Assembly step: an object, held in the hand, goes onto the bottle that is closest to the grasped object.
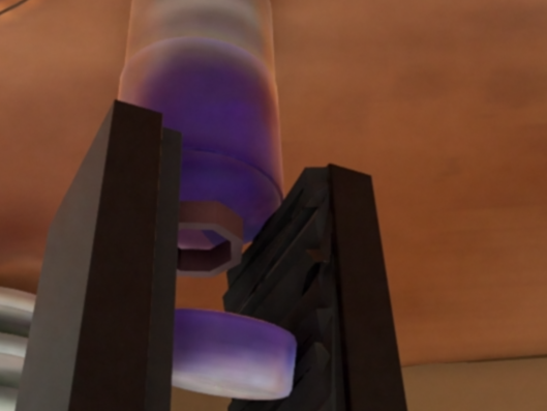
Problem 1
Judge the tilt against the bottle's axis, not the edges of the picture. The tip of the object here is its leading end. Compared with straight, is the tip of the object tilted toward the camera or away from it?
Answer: The tip is tilted 19.4° toward the camera.
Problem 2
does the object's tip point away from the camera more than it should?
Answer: no
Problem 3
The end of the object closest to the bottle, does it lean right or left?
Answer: It leans right.
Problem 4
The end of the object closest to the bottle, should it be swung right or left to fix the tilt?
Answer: It should be swung left.
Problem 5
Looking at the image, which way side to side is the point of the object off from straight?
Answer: Right
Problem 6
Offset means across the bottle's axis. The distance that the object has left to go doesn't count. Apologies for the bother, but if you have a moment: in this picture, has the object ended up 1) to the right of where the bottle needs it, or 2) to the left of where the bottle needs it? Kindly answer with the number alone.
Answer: 1
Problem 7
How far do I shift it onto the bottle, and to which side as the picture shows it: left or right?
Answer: 3.9 mm to the left
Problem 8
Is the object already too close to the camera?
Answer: Yes
